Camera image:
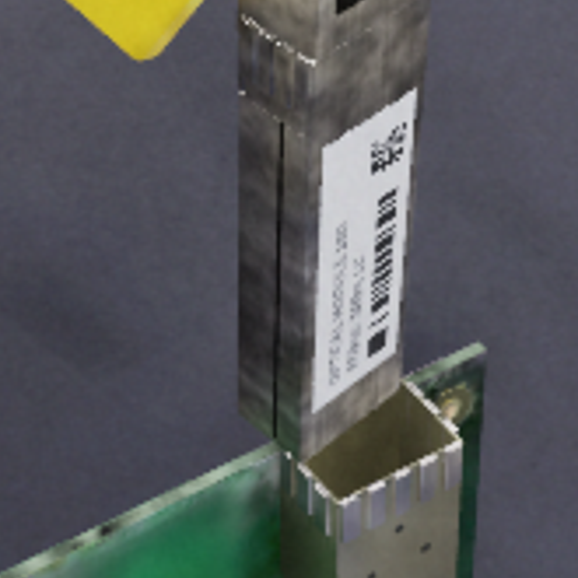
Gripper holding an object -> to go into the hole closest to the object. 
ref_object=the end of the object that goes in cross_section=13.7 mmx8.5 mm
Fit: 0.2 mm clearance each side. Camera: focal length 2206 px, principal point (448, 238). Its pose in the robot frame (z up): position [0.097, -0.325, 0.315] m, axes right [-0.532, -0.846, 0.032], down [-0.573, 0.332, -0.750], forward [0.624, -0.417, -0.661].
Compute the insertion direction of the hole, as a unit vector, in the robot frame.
[0.00, 0.00, -1.00]
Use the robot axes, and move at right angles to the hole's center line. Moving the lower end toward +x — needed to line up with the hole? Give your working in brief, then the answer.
Move to the right ≈ 4.9 mm, along [-0.50, -0.86, 0.00]
Move away from the viewer ≈ 1.5 mm, along [0.86, -0.50, 0.00]
x: 4.9 × -0.5 + 1.5 × 0.86 = -1.2 mm
Final answer: No
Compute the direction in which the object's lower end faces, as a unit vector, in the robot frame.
[0.06, 0.01, -1.00]
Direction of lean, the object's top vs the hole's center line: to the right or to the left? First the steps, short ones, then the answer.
Lower end at (318, 404)
30 mm back along its center line: (329, 167)
If it were straight, that would be at (316, 156)
The difference has a component of 12.9 px to the right
At about 11.89 px/mm, that's 12.9 / 11.89 = 1.1 mm
Its top leans asin(1.1 / 30) = 2° that way, so its lower end points to the left
Final answer: Right
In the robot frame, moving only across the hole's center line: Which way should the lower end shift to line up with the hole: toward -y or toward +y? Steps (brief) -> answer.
Move to the right ≈ 4.9 mm, along [-0.50, -0.86, 0.00]
Move away from the viewer ≈ 1.5 mm, along [0.86, -0.50, 0.00]
y: 4.9 × -0.86 + 1.5 × -0.5 = -5.0 mm
Final answer: -y
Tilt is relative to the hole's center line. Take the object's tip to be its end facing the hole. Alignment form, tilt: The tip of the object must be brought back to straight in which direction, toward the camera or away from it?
The tip must be brought back 3° toward the camera.
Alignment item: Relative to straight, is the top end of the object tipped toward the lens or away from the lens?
The top end is tipped 3° toward the lens.
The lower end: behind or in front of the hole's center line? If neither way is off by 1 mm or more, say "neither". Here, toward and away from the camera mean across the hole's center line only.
In front
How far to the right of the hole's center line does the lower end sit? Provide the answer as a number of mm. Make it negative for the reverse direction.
-4.9
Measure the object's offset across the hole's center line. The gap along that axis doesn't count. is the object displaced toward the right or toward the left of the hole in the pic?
toward the left
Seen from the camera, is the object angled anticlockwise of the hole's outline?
Yes
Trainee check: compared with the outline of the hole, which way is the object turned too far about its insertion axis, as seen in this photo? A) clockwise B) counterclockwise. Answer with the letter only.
B
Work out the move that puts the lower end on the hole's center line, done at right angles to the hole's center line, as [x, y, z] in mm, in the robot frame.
[-1.2, -5.0, 0.0]
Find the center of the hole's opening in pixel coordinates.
(370, 439)
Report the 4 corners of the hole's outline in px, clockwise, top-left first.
(281, 439), (401, 380), (459, 440), (338, 502)
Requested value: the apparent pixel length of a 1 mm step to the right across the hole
10.4
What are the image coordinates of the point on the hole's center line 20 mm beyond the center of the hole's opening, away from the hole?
(372, 286)
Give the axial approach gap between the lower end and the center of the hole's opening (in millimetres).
6.3
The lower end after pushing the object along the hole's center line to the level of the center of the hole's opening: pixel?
(319, 451)
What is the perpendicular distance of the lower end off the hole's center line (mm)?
5.1
